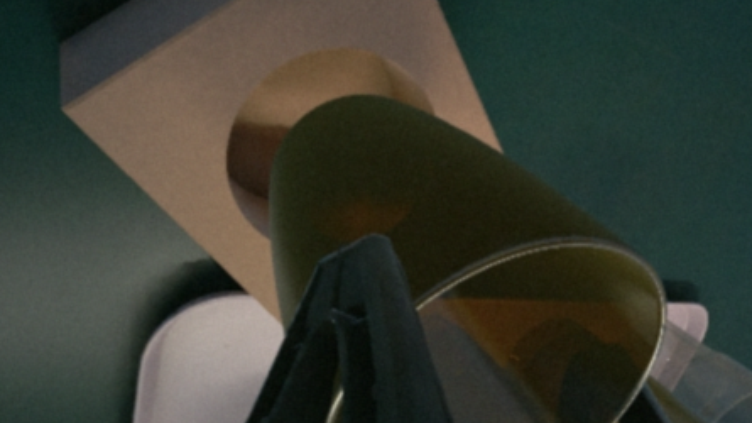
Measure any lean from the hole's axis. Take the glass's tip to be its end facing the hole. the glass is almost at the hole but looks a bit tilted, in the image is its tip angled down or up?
its tip is angled up.
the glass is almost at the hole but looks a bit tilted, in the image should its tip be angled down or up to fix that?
its tip should be angled down.
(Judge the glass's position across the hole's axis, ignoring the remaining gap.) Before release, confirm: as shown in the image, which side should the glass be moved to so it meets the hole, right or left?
Left
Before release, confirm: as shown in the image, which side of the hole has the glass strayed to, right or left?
Right
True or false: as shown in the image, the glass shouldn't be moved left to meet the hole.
False
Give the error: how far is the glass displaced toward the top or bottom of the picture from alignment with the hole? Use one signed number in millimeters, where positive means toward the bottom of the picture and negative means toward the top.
+2.5 mm
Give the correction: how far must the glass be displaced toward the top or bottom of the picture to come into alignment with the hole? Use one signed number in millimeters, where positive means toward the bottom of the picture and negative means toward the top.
-2.5 mm
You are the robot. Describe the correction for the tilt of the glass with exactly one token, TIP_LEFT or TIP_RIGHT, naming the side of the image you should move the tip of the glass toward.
TIP_LEFT
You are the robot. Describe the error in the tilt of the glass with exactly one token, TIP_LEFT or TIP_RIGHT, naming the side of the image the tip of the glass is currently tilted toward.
TIP_RIGHT
